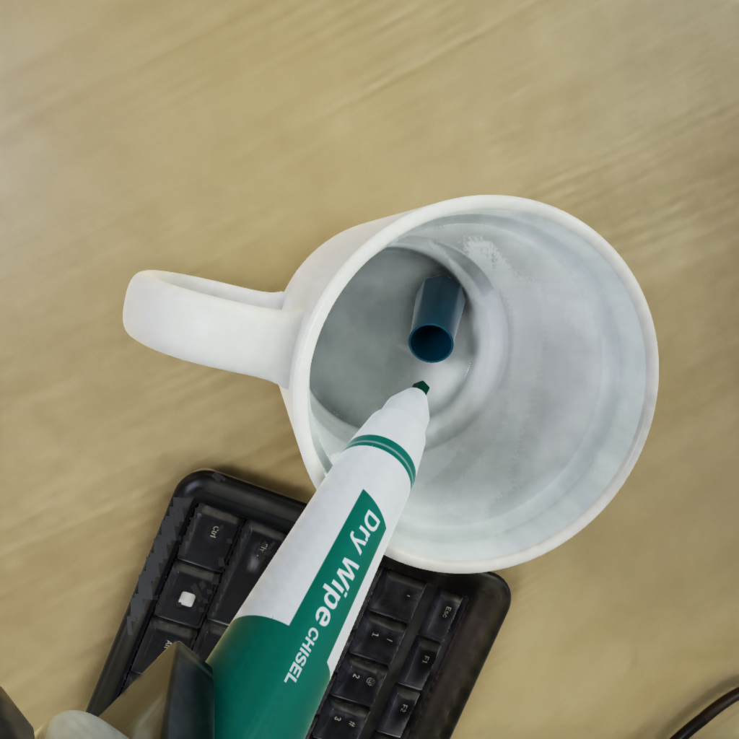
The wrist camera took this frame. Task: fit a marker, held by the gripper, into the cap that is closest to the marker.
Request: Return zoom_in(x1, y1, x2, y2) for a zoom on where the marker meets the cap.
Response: zoom_in(360, 270, 540, 450)
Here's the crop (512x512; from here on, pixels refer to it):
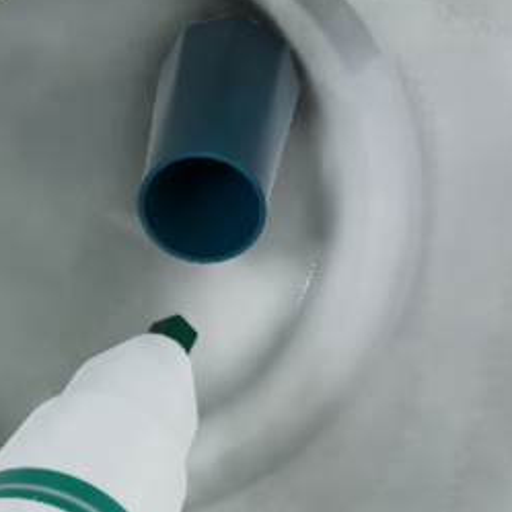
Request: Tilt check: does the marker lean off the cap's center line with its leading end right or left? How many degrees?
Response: 9 degrees right
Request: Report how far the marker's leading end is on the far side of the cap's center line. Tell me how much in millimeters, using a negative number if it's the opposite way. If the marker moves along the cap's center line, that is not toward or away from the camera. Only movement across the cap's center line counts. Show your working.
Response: Leading end at [172, 326], cap at [201, 208]
Gap along the axis ≈ 29.0 mm
Pushed straight in, it lands at [203, 184]
Its miss has a component of 24.0 px towards the camera
Scale that way ≈ 7.82 px/mm
Offset = 24.0 / 7.82 = 3.1 mm
=> -3.1
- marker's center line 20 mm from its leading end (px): [110, 440]
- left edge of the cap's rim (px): [144, 196]
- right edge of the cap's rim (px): [259, 220]
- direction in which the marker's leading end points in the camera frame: [0.34, -0.48, 0.81]
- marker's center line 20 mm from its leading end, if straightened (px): [144, 450]
